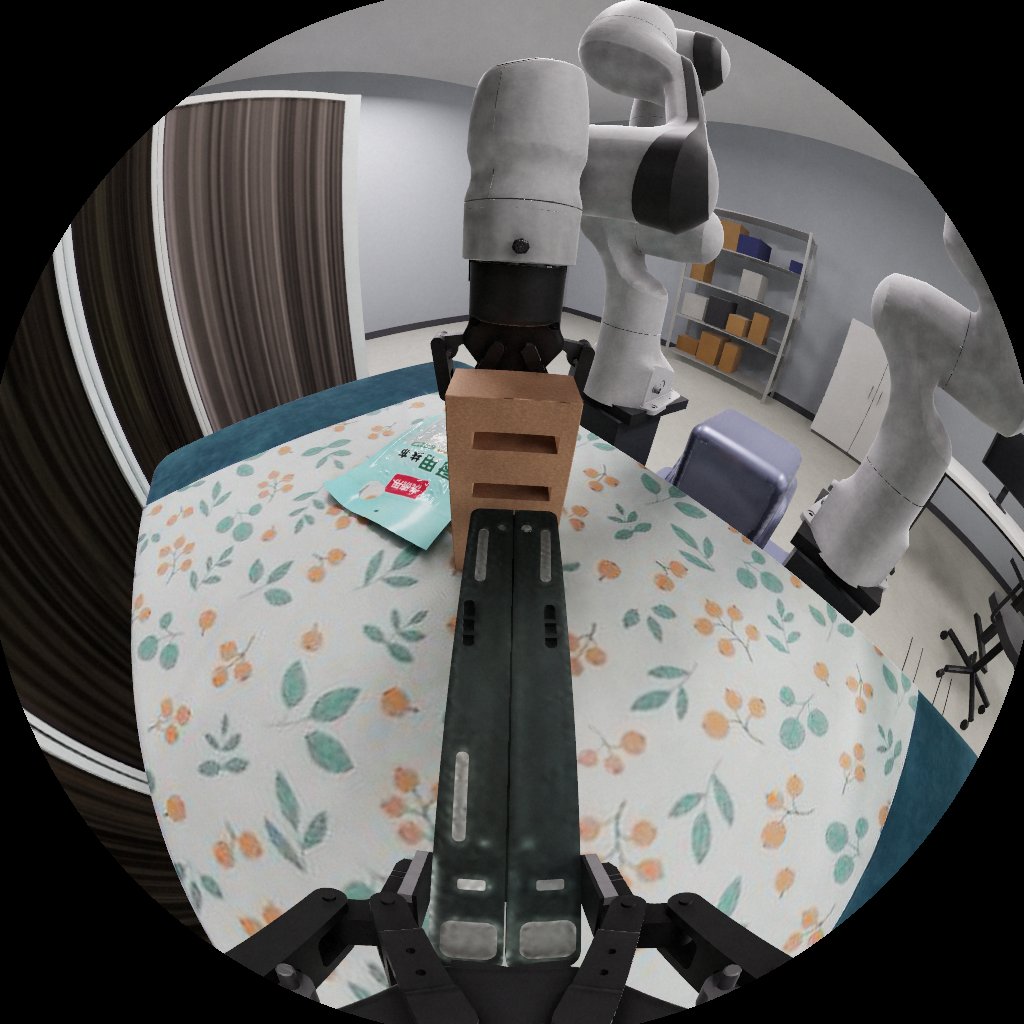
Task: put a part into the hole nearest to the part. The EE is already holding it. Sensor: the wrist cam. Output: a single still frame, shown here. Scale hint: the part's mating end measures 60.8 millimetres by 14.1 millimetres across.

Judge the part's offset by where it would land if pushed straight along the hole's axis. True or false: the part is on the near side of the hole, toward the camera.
False

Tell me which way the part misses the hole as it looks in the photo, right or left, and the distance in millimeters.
Right, 2 millimeters
